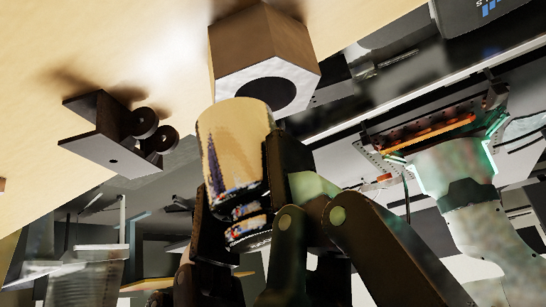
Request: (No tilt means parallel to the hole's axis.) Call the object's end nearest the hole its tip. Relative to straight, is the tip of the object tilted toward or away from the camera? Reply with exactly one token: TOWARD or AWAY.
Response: AWAY
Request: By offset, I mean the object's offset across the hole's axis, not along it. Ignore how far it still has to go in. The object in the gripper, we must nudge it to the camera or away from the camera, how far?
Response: Away from the camera, 27.9 mm.
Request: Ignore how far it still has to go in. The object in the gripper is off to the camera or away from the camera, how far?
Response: To the camera, 27.9 mm.
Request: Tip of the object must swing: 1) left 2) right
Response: 2
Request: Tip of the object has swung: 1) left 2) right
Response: 1
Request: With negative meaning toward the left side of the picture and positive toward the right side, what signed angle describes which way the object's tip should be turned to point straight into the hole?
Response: +5°
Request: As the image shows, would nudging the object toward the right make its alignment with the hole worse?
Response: No
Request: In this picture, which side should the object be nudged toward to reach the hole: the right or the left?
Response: It should be nudged toward the right.
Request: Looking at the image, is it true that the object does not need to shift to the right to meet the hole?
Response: No
